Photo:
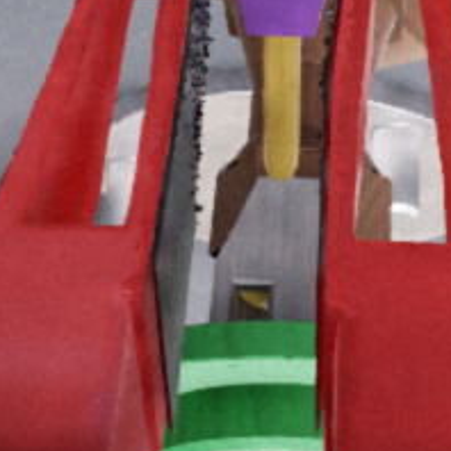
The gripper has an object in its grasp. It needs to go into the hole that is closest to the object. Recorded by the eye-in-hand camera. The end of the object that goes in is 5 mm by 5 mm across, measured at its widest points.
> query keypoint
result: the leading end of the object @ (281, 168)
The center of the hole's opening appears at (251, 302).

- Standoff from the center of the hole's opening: 30 mm
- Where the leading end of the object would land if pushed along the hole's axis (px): (288, 239)
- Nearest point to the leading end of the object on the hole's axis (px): (240, 235)
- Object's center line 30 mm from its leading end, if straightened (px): (273, 77)

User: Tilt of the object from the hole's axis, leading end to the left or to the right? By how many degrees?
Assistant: Left, 4°

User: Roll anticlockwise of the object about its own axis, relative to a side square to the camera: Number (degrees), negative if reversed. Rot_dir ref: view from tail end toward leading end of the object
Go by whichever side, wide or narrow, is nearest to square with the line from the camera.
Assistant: -4

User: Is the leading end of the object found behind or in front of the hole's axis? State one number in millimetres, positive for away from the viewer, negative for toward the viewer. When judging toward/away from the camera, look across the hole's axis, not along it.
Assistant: 8

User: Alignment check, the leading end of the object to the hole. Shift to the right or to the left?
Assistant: Left

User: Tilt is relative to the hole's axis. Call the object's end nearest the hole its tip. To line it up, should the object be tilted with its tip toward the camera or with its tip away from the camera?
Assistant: Tilt it 11° with its tip away from the camera.

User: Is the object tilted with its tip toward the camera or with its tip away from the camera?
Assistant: It's tilted 11° with its tip toward the camera.
